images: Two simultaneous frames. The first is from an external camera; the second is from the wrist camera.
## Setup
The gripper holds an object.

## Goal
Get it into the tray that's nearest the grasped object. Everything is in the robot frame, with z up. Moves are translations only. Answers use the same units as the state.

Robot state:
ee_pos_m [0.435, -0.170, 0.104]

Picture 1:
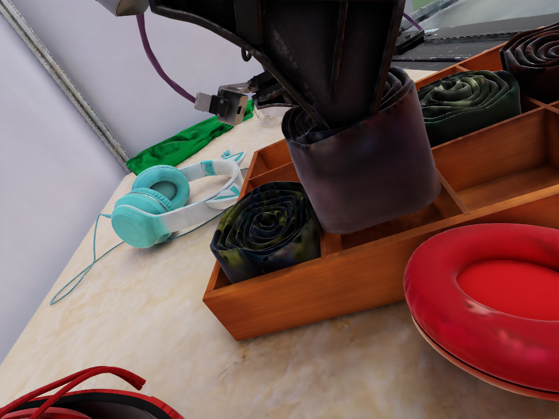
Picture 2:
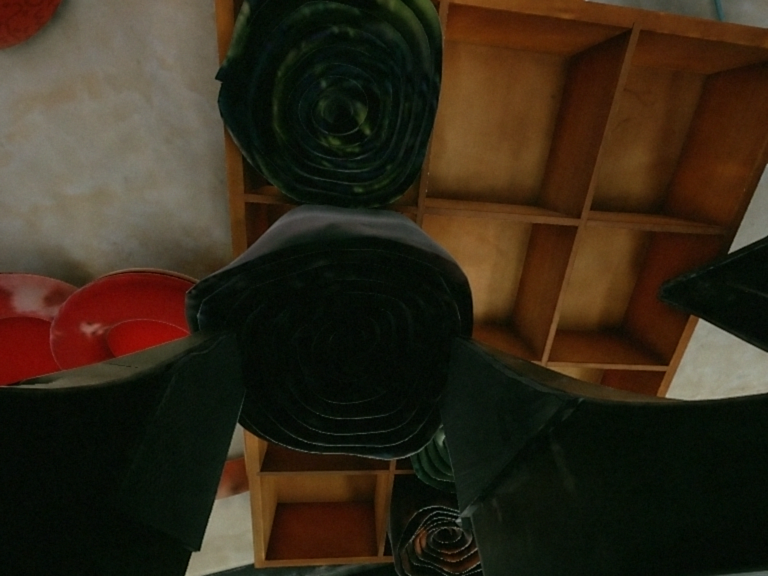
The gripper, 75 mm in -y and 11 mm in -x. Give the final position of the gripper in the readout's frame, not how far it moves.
[0.424, -0.245, 0.104]
